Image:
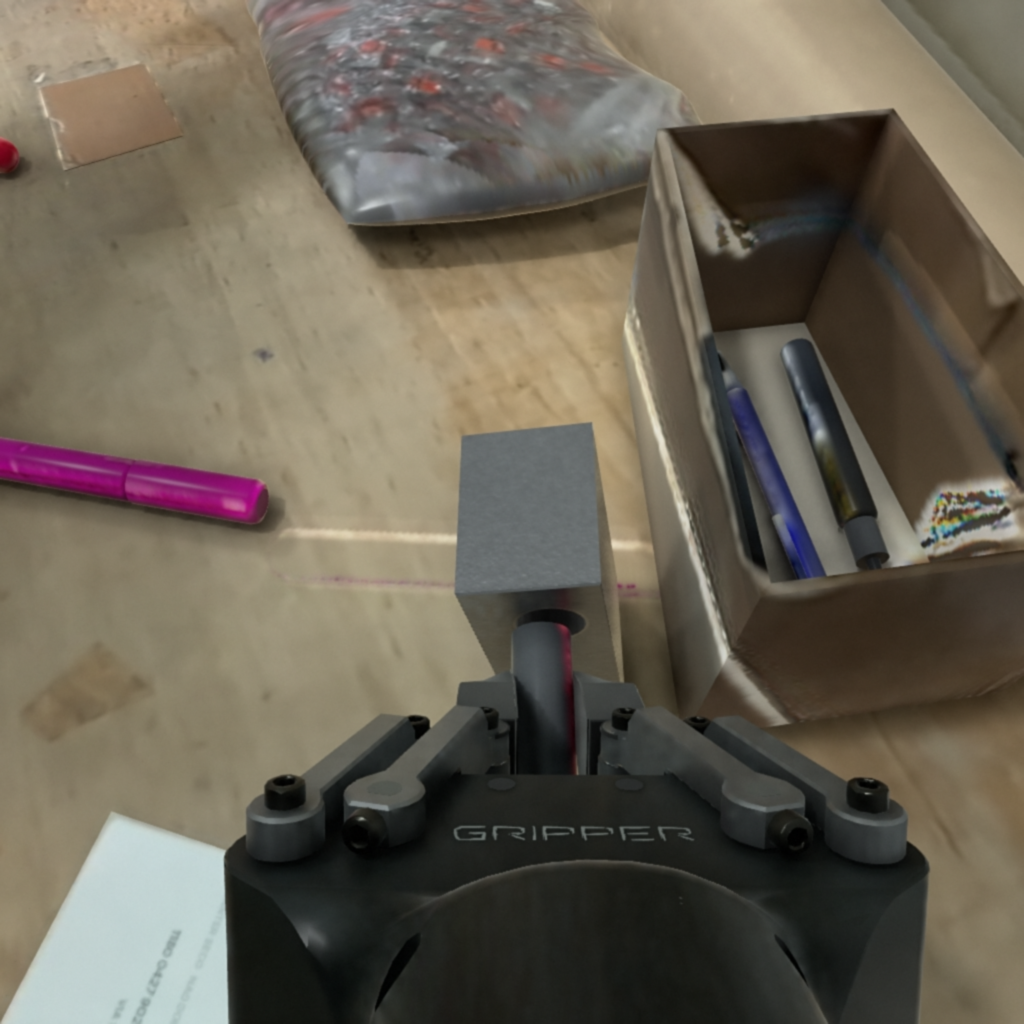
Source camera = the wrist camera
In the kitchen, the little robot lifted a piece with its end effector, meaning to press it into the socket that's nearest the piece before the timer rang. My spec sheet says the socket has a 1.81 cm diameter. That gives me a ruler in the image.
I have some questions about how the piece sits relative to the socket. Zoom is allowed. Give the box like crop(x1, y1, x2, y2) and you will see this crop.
crop(400, 590, 650, 840)
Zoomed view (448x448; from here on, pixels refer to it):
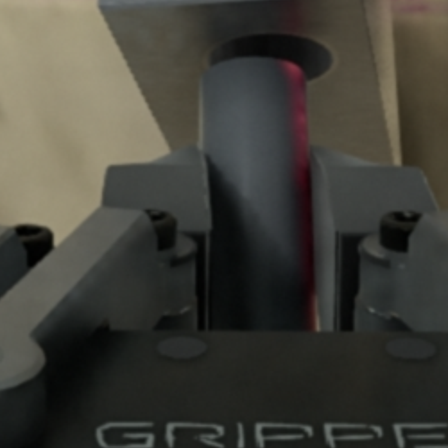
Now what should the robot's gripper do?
Shift the piece 3 mm to the right. Then push it straight in.
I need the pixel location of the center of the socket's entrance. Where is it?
x=270, y=61
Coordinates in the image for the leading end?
x=253, y=80
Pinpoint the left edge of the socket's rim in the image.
x=207, y=62
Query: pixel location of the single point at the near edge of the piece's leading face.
x=252, y=56
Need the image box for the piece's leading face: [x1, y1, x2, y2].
[199, 56, 306, 103]
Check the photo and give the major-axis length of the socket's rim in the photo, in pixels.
125
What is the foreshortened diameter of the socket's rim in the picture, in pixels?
54
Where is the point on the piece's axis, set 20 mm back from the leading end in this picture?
x=256, y=213
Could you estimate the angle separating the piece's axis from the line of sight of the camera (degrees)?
65
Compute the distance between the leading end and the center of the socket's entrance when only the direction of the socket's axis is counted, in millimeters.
3
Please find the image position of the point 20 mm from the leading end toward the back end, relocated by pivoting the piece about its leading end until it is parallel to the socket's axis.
x=255, y=214
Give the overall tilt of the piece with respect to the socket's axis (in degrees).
1
